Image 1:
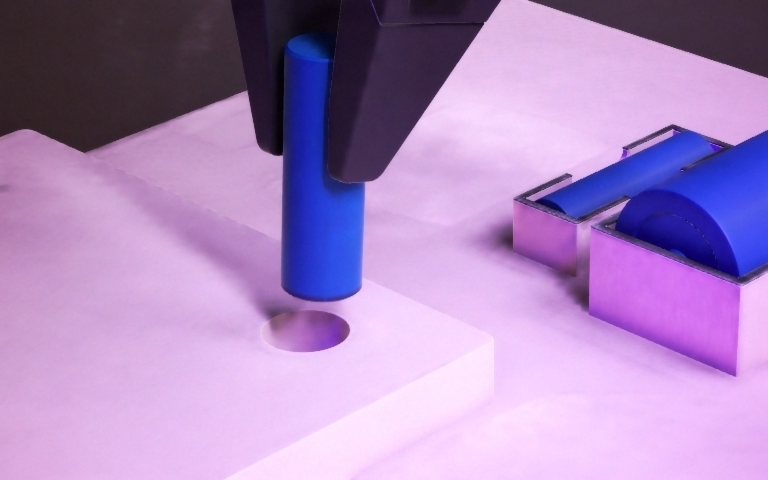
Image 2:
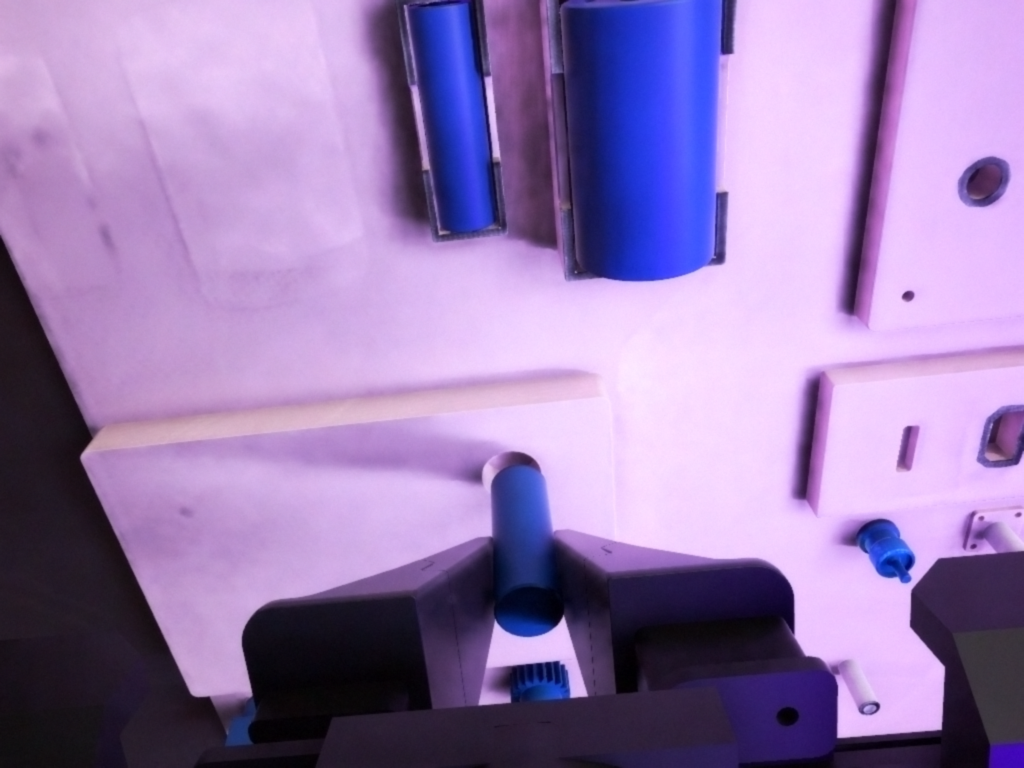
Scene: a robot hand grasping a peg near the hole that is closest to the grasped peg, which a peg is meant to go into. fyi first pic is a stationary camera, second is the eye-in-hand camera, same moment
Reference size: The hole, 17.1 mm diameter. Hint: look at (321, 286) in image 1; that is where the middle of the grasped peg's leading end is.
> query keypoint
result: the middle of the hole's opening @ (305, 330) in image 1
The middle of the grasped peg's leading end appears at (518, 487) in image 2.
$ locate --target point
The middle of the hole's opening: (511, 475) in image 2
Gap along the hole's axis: 9 mm
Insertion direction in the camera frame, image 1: [0.02, 0.90, 0.44]
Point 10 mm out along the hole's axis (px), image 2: (513, 497)
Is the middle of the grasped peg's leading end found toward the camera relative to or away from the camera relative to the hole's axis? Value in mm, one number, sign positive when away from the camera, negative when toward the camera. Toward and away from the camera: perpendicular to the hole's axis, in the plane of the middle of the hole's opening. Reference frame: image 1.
0
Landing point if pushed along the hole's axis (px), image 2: (517, 467)
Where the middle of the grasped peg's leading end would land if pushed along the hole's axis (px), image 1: (322, 328)
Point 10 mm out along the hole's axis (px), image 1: (303, 285)
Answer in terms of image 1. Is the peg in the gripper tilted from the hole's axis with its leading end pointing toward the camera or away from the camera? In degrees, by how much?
2° toward
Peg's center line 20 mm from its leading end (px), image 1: (323, 191)
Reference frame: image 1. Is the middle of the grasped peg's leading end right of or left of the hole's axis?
Right
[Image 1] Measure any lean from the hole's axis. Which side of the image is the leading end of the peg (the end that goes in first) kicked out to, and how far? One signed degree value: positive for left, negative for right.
3°
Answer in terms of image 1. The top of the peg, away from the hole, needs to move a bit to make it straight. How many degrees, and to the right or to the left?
3° to the left
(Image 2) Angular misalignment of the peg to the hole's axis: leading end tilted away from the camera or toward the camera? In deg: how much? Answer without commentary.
4° away
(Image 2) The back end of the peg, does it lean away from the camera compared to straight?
No
